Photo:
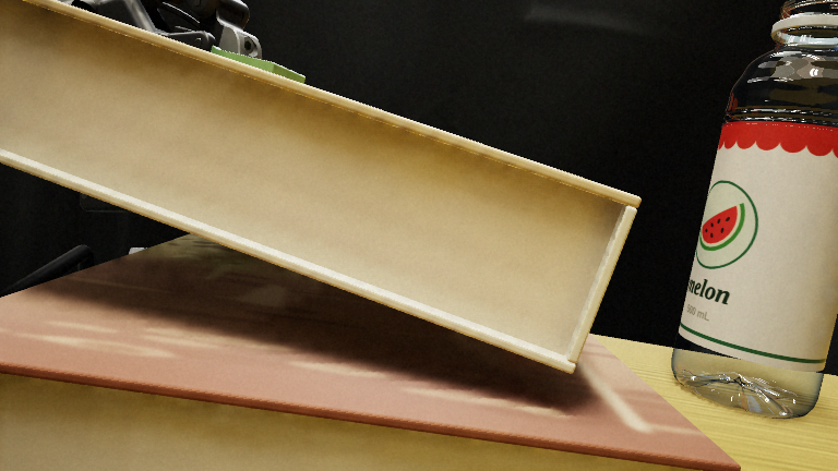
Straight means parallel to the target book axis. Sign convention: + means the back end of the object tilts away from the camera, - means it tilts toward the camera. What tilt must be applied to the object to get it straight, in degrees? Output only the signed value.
+3.3
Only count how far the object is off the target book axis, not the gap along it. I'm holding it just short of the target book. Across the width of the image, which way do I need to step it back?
To the right.
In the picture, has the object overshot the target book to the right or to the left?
It has overshot to the left.
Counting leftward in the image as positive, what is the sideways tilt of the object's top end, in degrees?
-9.1°
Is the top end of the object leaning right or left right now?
Right
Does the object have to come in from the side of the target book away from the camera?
Yes
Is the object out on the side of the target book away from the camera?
Yes
